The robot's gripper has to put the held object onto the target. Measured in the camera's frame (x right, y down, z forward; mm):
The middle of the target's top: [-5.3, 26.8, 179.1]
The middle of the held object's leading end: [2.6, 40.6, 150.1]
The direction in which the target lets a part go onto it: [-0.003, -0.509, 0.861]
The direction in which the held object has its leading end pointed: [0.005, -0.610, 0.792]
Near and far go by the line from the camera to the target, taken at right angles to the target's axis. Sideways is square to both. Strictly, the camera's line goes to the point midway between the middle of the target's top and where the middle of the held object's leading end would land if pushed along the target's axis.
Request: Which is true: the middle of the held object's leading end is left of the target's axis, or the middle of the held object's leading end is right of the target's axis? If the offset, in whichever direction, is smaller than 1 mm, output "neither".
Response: right
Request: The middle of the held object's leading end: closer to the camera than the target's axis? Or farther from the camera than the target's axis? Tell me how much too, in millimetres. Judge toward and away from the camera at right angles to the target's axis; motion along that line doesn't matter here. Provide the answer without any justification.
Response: 3.0 mm closer
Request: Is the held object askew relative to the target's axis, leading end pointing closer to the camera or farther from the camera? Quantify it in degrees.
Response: 7° closer
